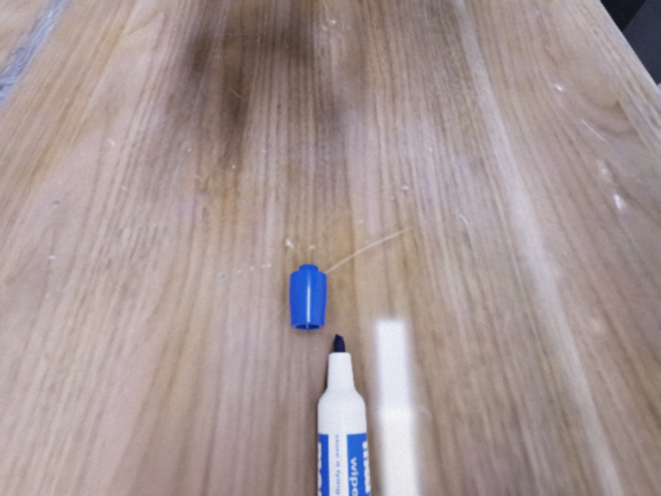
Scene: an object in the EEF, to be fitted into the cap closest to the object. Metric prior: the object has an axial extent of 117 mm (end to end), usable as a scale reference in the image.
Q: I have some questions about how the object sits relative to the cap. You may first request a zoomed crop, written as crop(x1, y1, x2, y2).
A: crop(290, 310, 410, 430)
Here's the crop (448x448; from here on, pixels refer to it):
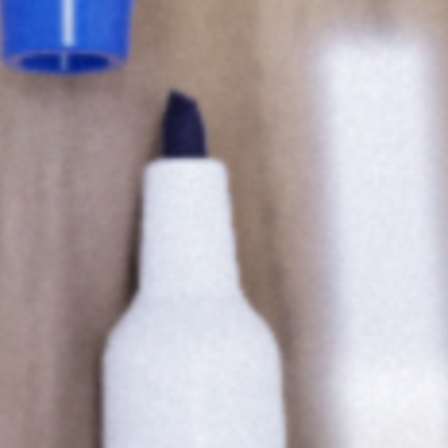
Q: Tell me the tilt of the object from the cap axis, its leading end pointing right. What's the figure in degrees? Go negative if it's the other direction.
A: 0
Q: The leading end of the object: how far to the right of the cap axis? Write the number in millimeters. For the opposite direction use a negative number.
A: 13.1
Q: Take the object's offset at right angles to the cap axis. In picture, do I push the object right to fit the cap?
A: No
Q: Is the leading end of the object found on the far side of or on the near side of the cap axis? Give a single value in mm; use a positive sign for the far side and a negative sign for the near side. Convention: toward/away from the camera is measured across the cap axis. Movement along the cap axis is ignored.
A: -4.6
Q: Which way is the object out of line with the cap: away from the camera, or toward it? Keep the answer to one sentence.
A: It is out of line toward the camera.
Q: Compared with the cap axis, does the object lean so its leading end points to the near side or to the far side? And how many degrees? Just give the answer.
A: Far side, 1°
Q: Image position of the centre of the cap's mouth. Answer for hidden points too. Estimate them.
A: [64, 62]
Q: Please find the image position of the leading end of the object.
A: [177, 85]
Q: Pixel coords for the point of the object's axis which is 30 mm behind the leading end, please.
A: [186, 384]
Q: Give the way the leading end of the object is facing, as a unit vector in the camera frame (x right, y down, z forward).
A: [-0.02, -0.89, 0.45]
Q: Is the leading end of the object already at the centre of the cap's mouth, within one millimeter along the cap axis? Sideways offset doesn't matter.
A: No
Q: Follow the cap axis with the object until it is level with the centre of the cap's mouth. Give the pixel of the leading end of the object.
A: [176, 53]
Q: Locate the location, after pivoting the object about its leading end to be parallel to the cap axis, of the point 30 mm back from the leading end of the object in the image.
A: [185, 384]
